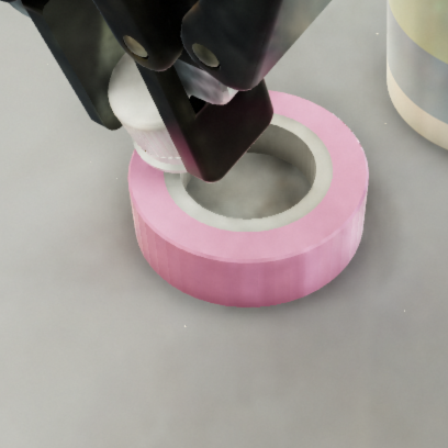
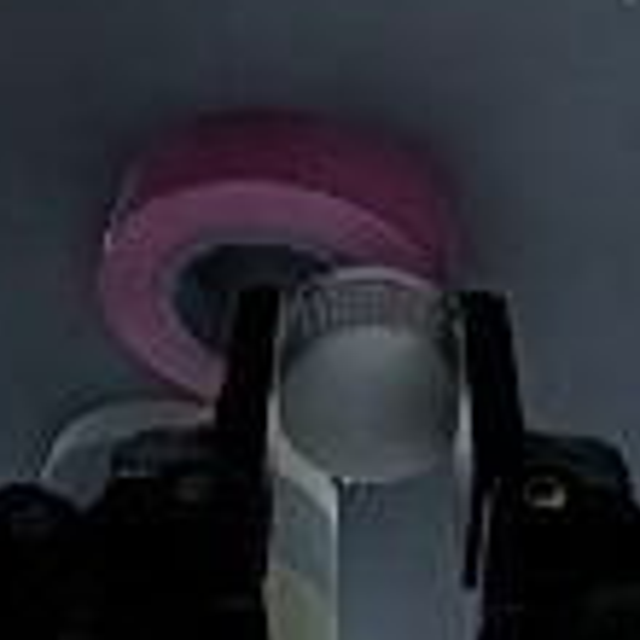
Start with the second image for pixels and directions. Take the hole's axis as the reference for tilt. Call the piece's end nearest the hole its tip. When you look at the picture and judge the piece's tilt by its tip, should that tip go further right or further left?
The tip should go further right.

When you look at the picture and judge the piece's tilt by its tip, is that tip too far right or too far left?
The tip is too far left.

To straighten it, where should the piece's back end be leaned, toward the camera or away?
It should be leaned away from the camera.

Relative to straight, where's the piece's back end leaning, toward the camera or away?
It's leaning toward the camera.

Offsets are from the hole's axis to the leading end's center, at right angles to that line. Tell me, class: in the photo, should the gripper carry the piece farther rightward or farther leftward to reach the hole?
It should carry it farther leftward.

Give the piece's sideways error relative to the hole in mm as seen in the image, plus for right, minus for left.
+15.3 mm

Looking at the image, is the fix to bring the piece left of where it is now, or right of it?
The fix is to bring it left.

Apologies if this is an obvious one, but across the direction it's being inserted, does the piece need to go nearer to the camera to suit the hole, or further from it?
further
